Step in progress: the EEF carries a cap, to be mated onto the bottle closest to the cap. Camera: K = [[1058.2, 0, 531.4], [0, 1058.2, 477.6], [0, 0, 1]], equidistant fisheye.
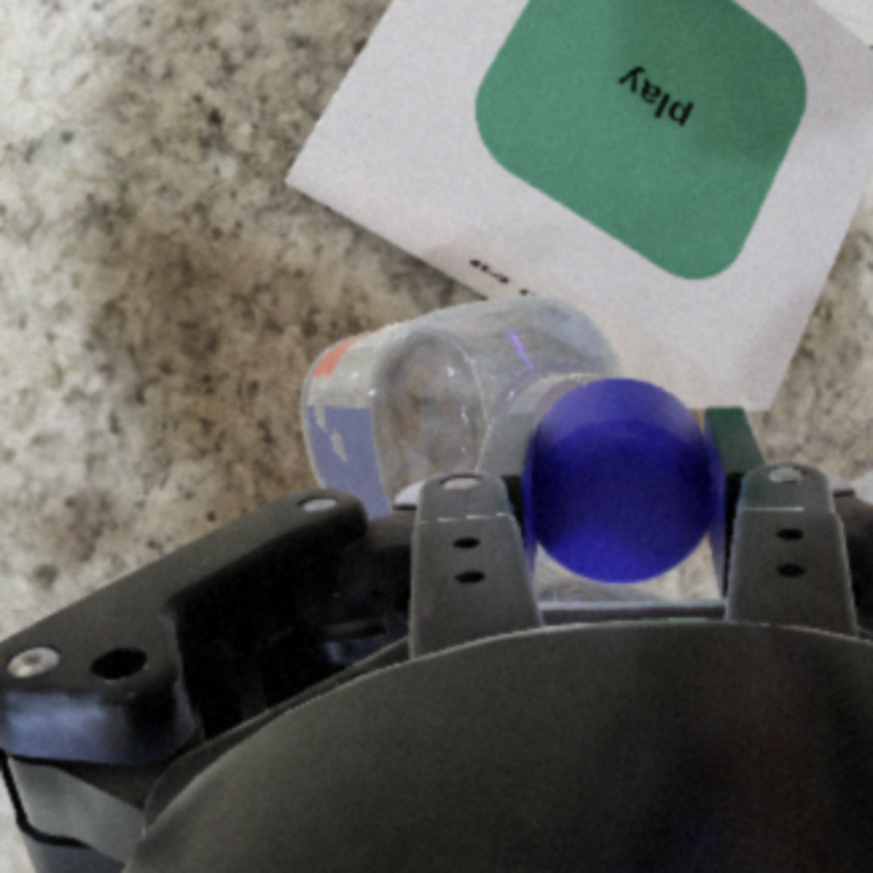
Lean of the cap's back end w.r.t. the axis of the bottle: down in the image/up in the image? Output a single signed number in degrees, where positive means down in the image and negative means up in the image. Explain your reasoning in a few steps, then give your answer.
Leading end at [618, 457]
20 mm back along its center line: [621, 517]
If it were straight, that would be at [671, 464]
The difference has a component of 58.6 px down in the image
At about 6.3 px/mm, that's 58.6 / 6.3 = 9.3 mm
Its back end leans asin(9.3 / 20) = 28° that way, so its leading end points up in the image
Final answer: 28
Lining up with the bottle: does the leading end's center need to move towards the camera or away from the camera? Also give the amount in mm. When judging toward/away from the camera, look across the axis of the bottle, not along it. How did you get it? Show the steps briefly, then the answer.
Leading end at [618, 457], bottle at [589, 442]
Gap along the axis ≈ 11.4 mm
Pushed straight on, it lands at [592, 454]
Its miss has a component of 3.6 px away from the camera
Scale that way ≈ 4.94 px/mm
Offset = 3.6 / 4.94 = 0.7 mm
Final answer: 0.7 mm towards
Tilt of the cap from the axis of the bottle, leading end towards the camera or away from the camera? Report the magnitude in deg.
20 degrees away
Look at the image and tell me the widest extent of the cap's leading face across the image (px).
175
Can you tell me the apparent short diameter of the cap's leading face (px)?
154
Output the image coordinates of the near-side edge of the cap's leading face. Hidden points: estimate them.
[533, 434]
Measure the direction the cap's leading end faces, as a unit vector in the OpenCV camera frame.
[0.05, -0.49, 0.87]
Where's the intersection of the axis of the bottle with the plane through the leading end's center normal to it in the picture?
[615, 445]
